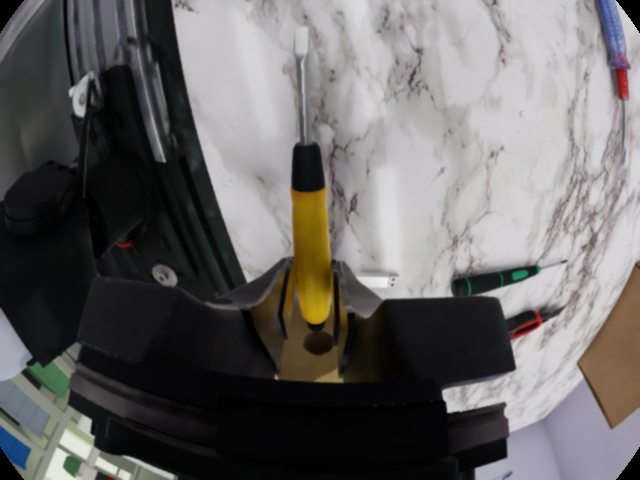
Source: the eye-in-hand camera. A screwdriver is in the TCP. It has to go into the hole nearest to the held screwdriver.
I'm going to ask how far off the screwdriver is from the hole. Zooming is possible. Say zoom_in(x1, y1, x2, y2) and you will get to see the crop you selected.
zoom_in(230, 200, 410, 380)
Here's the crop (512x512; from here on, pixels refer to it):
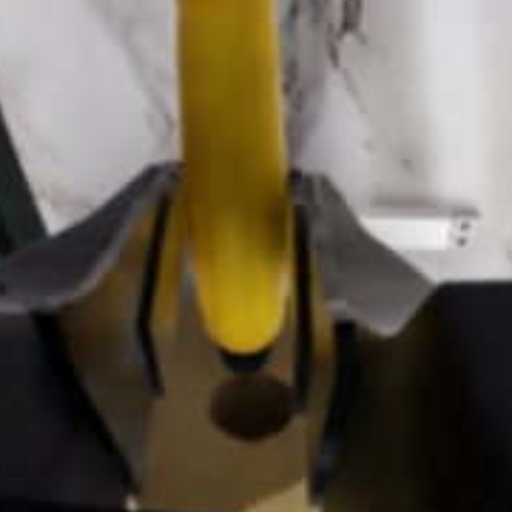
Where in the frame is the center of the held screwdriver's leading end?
[246, 362]
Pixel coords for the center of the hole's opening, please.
[252, 405]
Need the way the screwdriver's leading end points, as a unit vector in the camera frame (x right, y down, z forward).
[0.03, 0.82, 0.57]
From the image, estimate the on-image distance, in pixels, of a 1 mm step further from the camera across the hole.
3.0
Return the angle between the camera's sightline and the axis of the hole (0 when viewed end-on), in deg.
38.0
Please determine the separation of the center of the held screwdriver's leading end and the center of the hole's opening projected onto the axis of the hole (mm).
17
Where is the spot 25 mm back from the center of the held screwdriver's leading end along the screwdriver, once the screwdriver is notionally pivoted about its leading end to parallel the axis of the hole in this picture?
[237, 288]
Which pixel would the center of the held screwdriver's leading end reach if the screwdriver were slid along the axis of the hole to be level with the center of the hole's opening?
[251, 404]
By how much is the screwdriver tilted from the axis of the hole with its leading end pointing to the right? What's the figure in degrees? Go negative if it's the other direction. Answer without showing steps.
-1.8
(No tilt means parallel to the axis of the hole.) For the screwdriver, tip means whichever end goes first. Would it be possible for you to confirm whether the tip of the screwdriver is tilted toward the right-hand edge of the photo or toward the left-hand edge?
It is tilted toward the left-hand edge.
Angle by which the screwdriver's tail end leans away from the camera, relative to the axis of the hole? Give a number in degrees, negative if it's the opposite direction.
-5.3
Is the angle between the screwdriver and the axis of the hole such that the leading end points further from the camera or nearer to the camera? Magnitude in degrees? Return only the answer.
5.3° further
